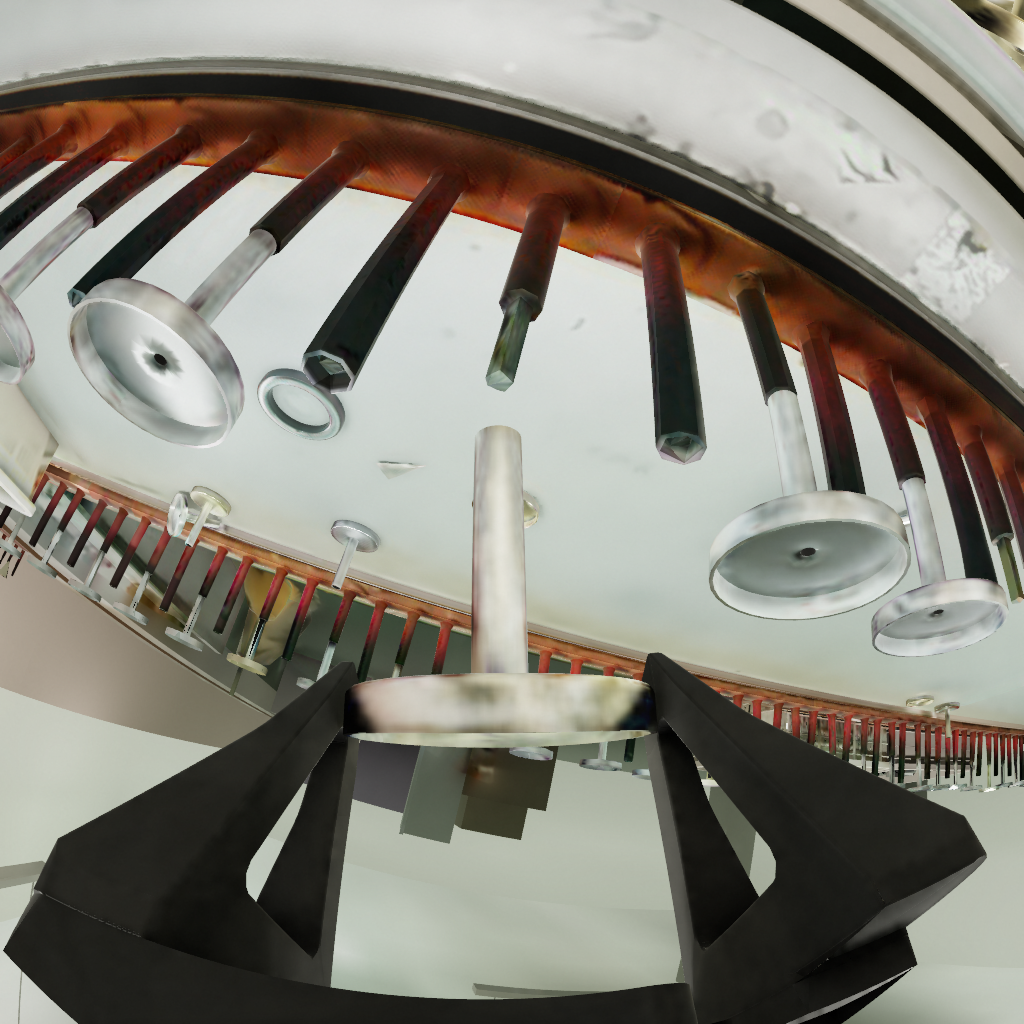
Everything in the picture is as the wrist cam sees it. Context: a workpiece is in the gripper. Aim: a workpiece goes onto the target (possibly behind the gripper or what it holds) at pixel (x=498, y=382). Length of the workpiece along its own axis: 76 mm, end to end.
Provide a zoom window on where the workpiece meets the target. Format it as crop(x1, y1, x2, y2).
crop(340, 280, 610, 550)
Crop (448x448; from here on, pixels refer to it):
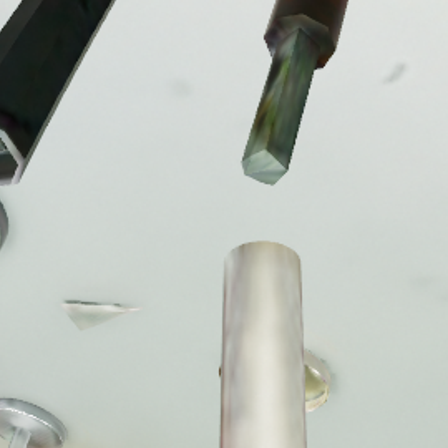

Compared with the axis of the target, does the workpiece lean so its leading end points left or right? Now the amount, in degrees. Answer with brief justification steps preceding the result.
Leading end at [262, 264]
30 mm back along its center line: [263, 436]
If it were straight, that would be at [216, 425]
The difference has a component of 48.3 px right
At about 7.05 px/mm, that's 48.3 / 7.05 = 6.9 mm
Its rear end leans asin(6.9 / 30) = 13° that way, so its leading end points left
Answer: 13 degrees left

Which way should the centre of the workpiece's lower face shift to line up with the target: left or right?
Left

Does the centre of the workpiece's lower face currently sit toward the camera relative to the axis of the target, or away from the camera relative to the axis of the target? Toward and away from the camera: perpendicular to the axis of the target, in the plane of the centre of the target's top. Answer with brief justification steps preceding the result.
Leading end at [262, 264], target at [262, 170]
Gap along the axis ≈ 27.3 mm
Pushed straight on, it lands at [295, 150]
Its miss has a component of 28.7 px toward the camera
Scale that way ≈ 3.86 px/mm
Offset = 28.7 / 3.86 = 7.4 mm
Answer: Toward
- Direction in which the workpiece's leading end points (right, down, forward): [-0.02, -0.88, 0.47]
